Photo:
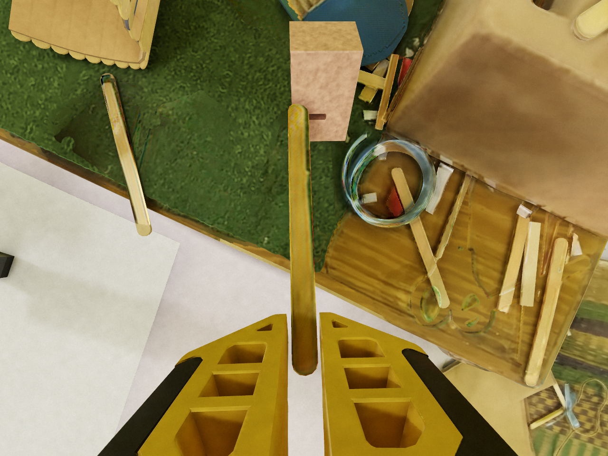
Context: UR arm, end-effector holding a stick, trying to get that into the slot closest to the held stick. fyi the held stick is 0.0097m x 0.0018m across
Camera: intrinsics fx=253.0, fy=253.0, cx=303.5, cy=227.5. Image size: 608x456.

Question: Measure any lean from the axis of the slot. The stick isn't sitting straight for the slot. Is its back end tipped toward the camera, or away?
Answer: Away

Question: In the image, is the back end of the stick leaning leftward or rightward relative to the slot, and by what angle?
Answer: Leftward, 2°

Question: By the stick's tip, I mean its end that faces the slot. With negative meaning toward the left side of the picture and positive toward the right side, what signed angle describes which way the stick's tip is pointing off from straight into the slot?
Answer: +2°

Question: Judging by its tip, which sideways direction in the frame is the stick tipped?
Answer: Right

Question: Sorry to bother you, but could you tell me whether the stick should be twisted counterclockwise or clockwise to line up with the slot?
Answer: Counterclockwise

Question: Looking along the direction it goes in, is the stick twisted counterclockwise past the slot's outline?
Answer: No.

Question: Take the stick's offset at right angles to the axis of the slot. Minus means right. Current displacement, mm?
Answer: 8 mm

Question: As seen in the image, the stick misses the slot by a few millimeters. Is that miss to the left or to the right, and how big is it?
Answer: To the left, 8 mm

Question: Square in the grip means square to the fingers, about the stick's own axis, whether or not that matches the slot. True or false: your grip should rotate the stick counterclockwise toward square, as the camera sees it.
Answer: True

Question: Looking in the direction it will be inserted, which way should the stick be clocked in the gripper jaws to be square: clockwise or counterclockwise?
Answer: Counterclockwise

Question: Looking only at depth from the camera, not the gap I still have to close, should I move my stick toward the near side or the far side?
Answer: Toward the far side.

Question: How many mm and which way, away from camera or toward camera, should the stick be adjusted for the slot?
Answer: 10 mm away from the camera.

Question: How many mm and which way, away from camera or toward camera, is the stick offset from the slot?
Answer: 10 mm toward the camera.
